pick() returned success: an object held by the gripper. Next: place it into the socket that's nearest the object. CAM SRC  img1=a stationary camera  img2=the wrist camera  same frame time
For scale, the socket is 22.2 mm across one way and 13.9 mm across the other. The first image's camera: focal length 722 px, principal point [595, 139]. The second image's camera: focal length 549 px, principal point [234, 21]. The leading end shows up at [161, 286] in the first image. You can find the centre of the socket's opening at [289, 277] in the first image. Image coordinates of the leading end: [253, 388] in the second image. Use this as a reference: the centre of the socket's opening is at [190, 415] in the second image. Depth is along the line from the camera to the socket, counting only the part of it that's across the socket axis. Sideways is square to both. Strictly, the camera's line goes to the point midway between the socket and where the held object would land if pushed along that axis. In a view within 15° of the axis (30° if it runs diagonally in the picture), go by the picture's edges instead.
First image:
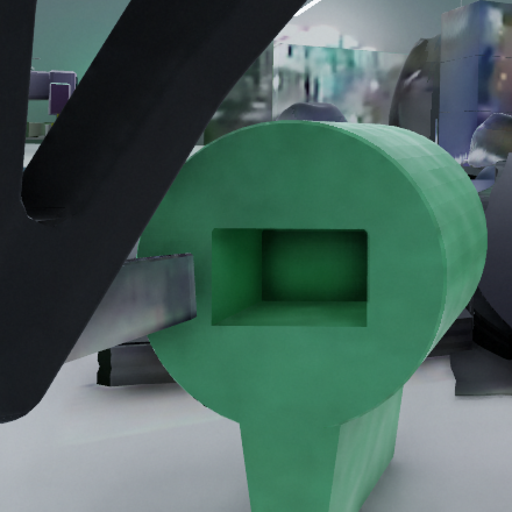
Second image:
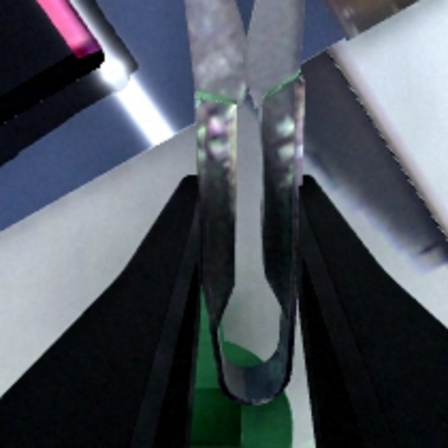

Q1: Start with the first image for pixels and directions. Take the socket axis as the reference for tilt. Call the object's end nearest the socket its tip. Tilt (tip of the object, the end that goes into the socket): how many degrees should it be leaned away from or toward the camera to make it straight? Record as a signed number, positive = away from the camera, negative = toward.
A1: -3°

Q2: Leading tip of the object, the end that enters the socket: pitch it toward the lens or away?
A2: Toward the lens

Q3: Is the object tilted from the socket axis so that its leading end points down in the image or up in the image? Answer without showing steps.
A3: Down

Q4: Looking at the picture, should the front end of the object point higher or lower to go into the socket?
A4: higher

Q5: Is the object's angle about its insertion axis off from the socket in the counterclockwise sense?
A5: Yes.

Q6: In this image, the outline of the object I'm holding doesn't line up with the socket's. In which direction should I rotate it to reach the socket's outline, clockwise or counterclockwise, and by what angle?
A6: Clockwise, 6°.

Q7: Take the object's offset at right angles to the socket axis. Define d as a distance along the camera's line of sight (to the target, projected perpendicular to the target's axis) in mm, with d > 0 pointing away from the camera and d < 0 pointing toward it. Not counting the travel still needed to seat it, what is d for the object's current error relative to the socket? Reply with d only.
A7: 12.6

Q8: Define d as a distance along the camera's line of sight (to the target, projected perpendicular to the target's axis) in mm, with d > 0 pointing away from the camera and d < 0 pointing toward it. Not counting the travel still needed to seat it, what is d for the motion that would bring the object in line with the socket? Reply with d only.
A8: -12.6

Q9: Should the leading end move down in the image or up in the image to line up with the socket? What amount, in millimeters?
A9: Down, 5.3 mm

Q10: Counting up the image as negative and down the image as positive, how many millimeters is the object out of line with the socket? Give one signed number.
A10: -5.3 mm

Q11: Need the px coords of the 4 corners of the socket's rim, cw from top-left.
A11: [211, 228], [367, 229], [366, 326], [211, 325]

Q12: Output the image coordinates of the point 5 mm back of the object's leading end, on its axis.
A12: [137, 290]

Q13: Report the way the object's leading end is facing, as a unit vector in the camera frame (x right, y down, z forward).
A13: [-0.01, 0.08, 1.00]

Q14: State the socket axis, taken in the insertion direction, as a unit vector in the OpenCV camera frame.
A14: [0.00, -0.01, 1.00]

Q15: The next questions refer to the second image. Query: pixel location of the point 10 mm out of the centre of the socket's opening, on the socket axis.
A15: [189, 378]

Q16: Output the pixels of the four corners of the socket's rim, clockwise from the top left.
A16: [145, 387], [240, 387], [241, 446], [134, 446]

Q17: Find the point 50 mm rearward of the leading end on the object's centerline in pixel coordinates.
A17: [251, 190]

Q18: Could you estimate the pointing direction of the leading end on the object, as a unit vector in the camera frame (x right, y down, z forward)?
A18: [0.02, 0.95, 0.31]

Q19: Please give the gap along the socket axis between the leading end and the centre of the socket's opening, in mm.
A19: 7.6 mm

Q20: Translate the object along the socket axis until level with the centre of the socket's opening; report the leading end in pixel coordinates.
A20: [252, 416]

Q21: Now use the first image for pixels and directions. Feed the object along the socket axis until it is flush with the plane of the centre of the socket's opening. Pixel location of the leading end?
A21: [193, 275]
